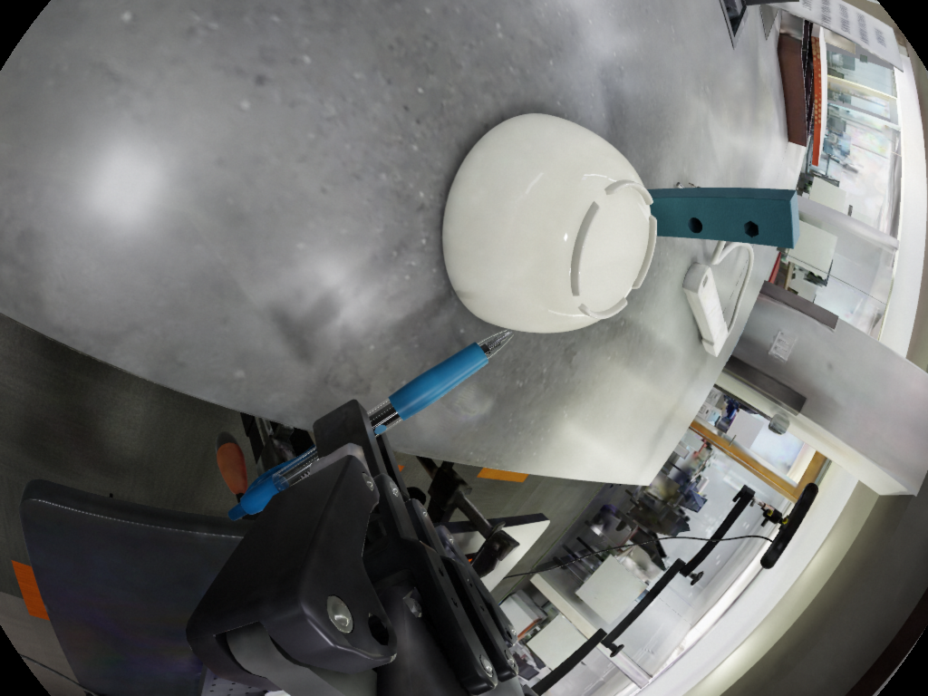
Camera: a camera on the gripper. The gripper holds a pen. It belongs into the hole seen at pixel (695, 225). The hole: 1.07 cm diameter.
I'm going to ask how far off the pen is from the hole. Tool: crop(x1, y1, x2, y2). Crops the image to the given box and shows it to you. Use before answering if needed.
crop(290, 60, 740, 510)
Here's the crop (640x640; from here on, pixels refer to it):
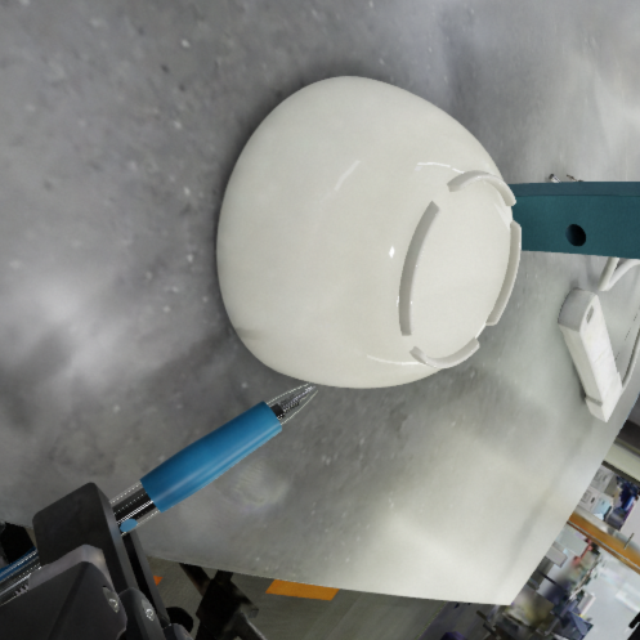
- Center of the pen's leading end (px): (314, 387)
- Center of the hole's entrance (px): (575, 235)
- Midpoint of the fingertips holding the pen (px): (81, 520)
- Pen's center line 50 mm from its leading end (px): (163, 487)
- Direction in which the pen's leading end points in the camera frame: [0.83, -0.54, 0.15]
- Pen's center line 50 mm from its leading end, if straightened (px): (167, 491)
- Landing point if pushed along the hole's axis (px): (559, 207)

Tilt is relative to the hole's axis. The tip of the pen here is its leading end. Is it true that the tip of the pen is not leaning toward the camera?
No
